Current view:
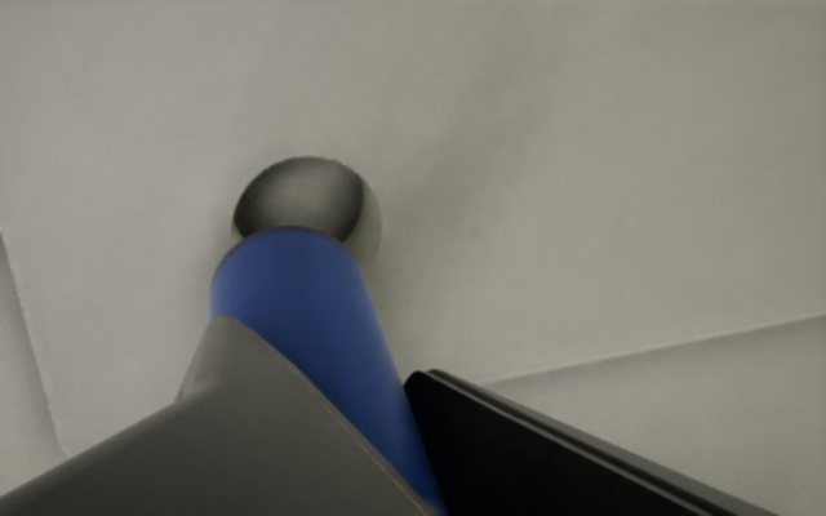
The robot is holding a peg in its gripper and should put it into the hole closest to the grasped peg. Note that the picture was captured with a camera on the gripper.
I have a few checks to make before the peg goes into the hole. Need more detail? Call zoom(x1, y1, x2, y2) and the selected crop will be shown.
zoom(20, 30, 370, 380)
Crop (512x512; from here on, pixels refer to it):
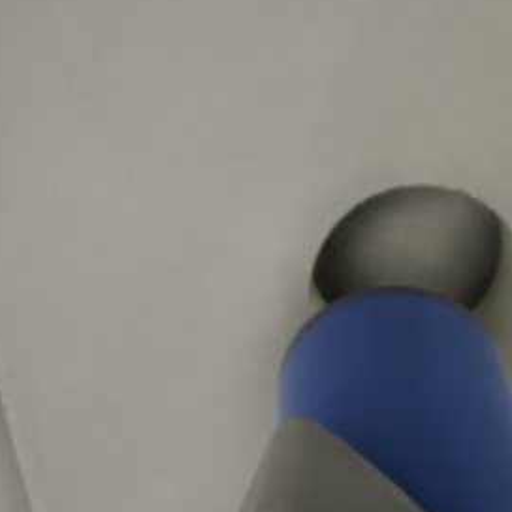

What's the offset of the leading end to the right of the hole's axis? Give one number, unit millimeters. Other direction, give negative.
-4.0

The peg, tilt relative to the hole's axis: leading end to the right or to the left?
Right

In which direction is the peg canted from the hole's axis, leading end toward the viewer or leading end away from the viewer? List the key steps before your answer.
Leading end at x=392, y=388
10 mm back along its center line: x=403, y=455
If it were straight, that would be at x=405, y=443
The difference has a component of 10.8 px away from the viewer
At about 14.2 px/mm, that's 10.8 / 14.2 = 0.8 mm
Its rear end leans asin(0.8 / 10) = 5° that way, so its leading end points toward the viewer
Answer: Toward

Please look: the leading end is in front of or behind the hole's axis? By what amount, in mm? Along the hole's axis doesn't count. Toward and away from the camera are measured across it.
2.9 mm behind

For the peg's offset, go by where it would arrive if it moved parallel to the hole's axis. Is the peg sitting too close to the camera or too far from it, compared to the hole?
Too far
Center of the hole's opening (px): x=421, y=292
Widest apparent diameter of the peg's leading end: 229 px
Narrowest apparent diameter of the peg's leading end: 203 px
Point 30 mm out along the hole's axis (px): x=475, y=444
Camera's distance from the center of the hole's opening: 11.0 cm
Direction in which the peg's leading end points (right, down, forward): [-0.19, -0.40, 0.90]
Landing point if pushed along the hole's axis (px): x=381, y=341
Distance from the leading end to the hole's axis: 5.0 mm
